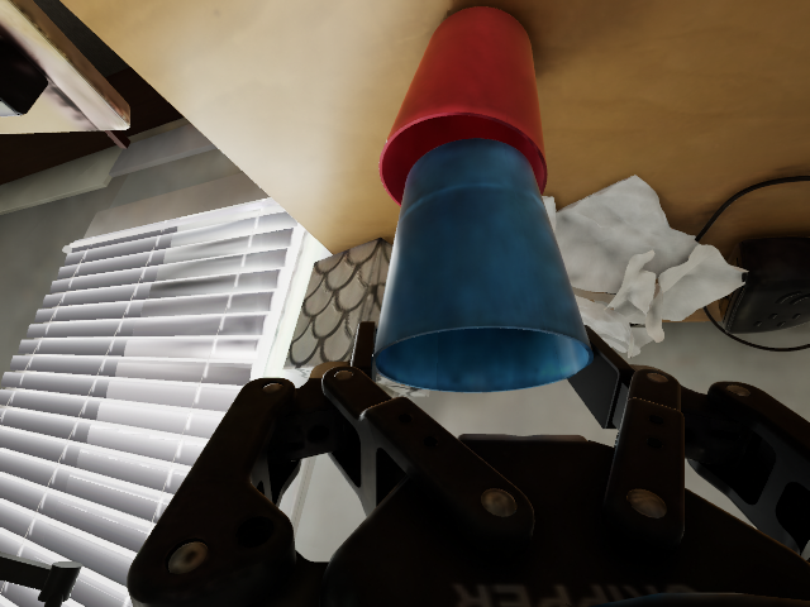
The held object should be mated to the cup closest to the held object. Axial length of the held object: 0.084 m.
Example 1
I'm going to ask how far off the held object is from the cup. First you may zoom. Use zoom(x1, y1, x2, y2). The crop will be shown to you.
zoom(210, 0, 710, 500)
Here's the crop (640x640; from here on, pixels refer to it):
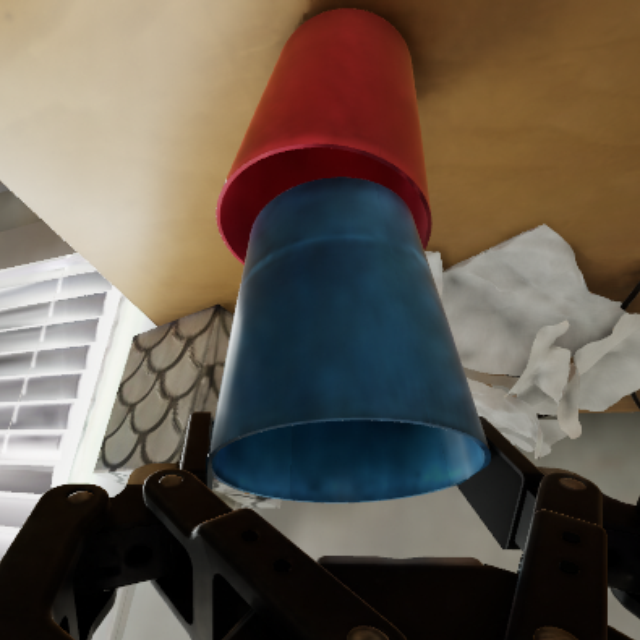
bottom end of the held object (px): [330, 240]
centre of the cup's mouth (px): [320, 232]
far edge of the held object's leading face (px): [322, 289]
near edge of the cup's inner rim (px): [330, 147]
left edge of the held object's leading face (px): [249, 240]
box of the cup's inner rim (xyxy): [220, 148, 427, 292]
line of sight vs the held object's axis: 49°
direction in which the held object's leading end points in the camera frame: [0.02, -0.90, 0.44]
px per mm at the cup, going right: 2.8
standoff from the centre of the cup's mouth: 6.2 mm
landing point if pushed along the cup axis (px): [332, 226]
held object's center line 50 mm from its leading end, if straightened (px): [313, 366]

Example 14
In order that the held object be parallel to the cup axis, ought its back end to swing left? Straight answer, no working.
yes

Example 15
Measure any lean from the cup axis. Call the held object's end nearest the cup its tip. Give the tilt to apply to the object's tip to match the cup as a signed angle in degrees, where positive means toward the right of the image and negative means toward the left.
+8°

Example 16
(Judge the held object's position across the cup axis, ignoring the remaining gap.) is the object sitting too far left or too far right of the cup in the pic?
too far right

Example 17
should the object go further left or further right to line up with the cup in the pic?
further left

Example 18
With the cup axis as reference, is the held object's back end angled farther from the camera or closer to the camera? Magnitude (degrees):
closer, 2°

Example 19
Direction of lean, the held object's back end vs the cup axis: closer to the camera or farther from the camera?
closer

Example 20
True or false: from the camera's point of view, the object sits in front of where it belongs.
True

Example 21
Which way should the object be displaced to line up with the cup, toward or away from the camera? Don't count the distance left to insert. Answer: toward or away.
away
